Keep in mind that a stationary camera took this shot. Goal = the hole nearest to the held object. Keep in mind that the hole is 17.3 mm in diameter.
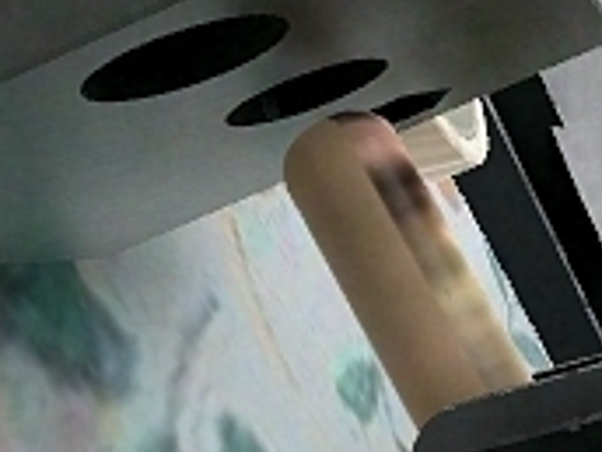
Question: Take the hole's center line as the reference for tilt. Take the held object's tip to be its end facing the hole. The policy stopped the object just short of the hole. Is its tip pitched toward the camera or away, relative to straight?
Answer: Its tip is pitched away from the camera.
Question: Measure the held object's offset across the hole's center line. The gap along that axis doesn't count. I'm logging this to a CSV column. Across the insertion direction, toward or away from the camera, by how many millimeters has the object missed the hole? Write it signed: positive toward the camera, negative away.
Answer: -4.5
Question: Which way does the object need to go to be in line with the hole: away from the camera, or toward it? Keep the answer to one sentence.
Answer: It needs to go toward the camera.
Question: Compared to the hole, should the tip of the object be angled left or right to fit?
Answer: Right.
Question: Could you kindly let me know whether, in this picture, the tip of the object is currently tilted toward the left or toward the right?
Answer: The tip is tilted toward the left.
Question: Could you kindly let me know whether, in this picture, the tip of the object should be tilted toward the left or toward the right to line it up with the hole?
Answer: The tip should be tilted toward the right.
